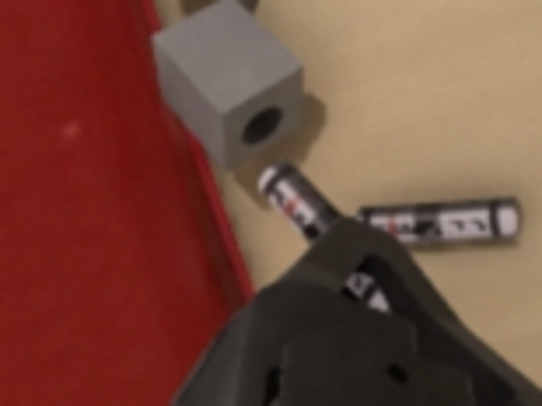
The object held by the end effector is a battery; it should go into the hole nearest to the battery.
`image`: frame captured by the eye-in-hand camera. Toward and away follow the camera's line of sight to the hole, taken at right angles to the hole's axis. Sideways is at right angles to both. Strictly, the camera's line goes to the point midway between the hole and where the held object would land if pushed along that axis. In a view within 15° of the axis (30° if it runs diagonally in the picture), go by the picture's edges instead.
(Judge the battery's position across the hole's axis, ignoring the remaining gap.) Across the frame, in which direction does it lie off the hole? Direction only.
left

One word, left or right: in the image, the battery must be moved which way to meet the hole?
right
